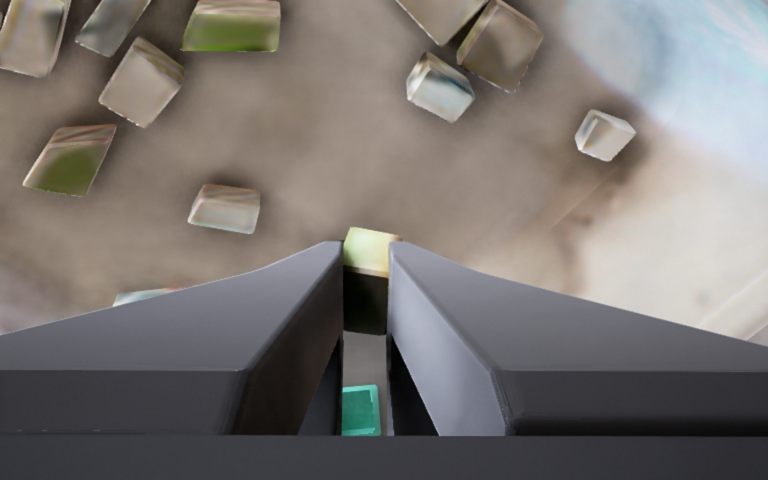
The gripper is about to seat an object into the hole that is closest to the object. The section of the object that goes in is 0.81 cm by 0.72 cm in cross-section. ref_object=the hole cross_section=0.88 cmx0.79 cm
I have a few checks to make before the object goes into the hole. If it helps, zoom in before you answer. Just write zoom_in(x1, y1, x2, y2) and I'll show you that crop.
zoom_in(210, 170, 520, 480)
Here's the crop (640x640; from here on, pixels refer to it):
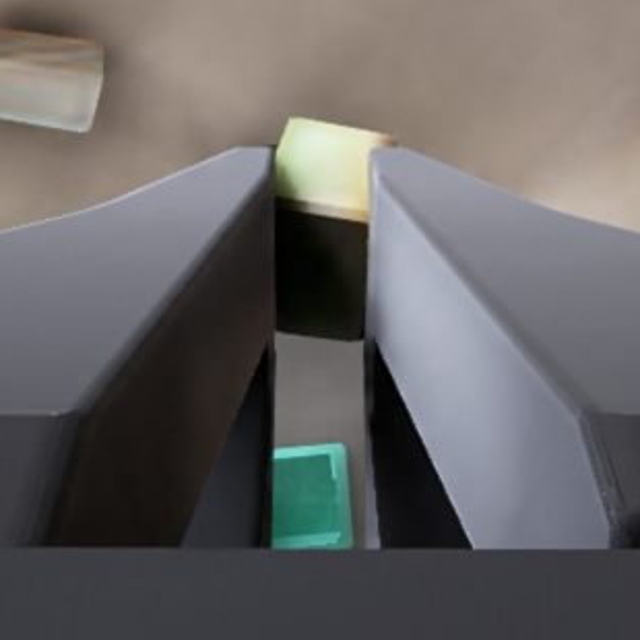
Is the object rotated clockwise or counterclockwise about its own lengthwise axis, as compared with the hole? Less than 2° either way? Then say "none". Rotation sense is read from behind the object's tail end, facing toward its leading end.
clockwise
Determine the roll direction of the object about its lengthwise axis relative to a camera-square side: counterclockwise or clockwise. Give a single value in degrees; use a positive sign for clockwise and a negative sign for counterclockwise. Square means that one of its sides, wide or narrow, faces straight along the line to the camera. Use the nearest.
11
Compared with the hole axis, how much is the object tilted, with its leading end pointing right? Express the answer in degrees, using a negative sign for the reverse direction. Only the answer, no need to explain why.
-5
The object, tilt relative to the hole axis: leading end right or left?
left
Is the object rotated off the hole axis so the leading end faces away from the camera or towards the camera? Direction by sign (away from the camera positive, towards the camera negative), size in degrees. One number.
11
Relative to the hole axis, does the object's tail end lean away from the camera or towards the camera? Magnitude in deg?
11° towards
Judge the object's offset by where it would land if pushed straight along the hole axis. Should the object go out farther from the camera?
No
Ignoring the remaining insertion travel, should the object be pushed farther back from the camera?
No.
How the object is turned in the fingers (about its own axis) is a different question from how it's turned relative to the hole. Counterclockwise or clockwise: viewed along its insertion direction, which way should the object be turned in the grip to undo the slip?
It should be turned counterclockwise in the grip.
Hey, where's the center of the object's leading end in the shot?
(328, 297)
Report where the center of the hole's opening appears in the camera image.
(278, 502)
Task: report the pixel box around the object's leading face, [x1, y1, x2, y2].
[268, 246, 386, 351]
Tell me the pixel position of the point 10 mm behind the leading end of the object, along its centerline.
(330, 193)
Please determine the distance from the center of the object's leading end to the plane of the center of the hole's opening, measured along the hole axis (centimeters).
1.25
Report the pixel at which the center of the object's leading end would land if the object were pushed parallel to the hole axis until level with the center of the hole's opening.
(345, 436)
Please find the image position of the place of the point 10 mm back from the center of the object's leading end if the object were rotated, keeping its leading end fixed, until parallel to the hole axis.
(313, 175)
